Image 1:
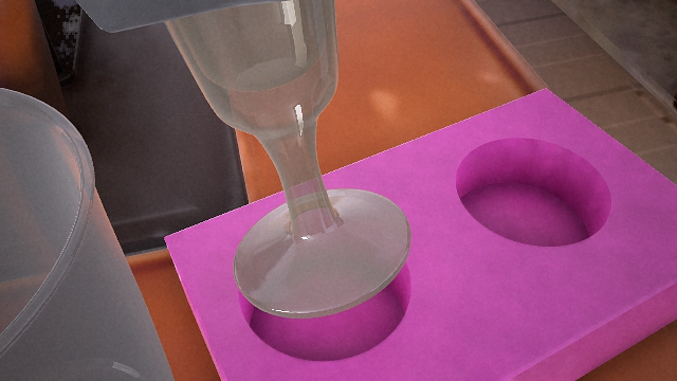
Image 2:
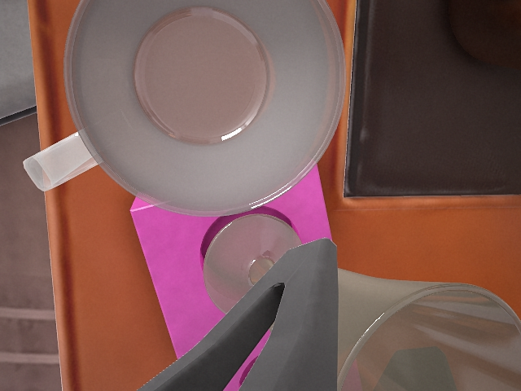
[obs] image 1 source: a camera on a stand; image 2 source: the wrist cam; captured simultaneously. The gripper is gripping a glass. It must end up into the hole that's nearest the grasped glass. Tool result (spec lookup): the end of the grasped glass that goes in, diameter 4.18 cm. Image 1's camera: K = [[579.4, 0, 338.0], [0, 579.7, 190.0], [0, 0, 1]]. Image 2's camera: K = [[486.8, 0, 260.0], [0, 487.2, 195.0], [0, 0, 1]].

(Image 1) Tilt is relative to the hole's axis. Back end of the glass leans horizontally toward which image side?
Left
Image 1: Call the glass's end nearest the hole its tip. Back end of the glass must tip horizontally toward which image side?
Right
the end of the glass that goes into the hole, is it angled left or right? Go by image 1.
right
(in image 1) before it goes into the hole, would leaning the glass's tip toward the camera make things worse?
yes
